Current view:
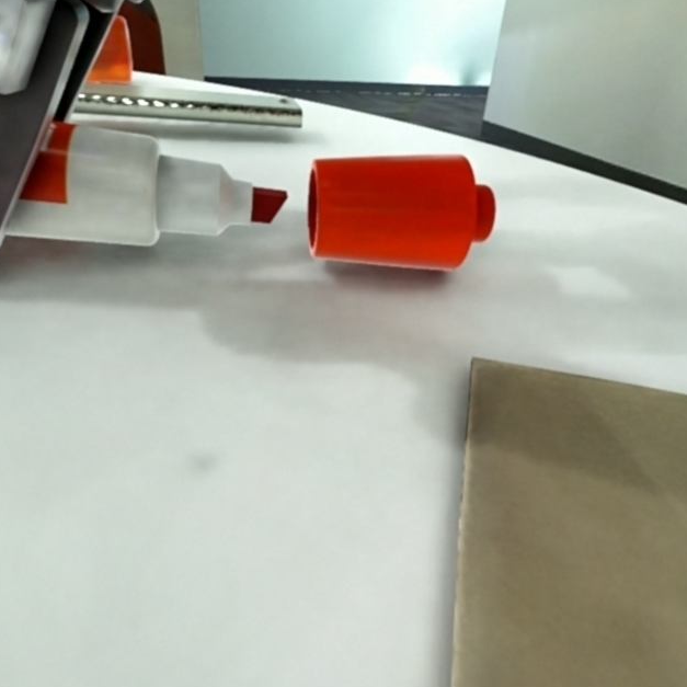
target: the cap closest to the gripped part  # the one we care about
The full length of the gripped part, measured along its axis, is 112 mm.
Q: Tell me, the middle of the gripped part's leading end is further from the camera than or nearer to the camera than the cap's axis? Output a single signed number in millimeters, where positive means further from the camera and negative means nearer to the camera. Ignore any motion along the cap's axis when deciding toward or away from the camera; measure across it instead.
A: 7.2

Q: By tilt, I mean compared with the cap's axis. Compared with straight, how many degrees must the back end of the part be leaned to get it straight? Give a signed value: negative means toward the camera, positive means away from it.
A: +3°

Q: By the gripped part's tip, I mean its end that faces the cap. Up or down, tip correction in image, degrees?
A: Up 5°

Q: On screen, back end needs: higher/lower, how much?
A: Lower, 5°
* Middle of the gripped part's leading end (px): [286, 202]
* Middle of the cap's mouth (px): [312, 209]
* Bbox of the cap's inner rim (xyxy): [308, 168, 317, 248]
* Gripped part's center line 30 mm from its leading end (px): [86, 178]
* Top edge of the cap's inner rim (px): [312, 168]
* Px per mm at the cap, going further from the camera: 0.8
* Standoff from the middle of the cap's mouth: 3.5 mm
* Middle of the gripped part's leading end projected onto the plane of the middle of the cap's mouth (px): [307, 203]
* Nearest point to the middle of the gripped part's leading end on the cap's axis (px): [289, 208]
